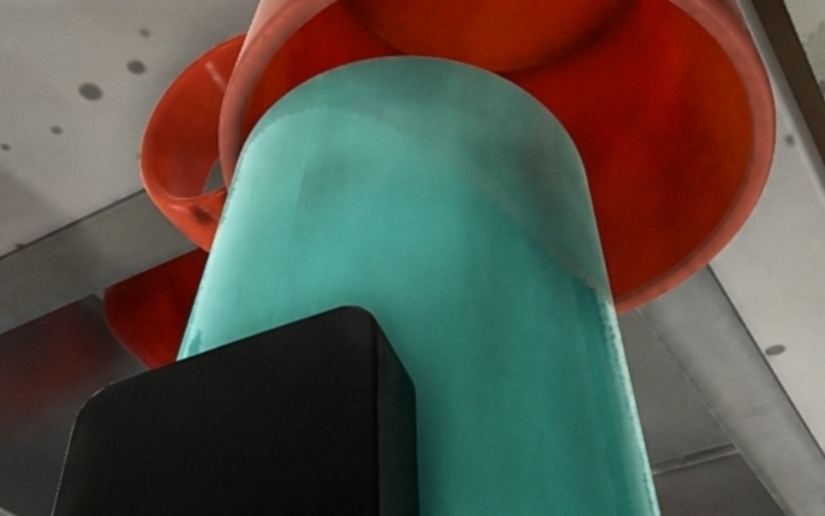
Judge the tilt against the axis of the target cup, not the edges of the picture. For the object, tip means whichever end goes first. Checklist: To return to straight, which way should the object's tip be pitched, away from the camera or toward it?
The tip should be pitched 6° toward the camera.
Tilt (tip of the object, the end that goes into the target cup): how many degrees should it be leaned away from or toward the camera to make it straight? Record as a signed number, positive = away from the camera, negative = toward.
-6°
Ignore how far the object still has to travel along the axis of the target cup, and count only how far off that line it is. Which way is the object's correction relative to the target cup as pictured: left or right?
Right
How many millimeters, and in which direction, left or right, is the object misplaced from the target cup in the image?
8.7 mm, left
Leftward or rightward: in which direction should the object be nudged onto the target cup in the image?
Rightward
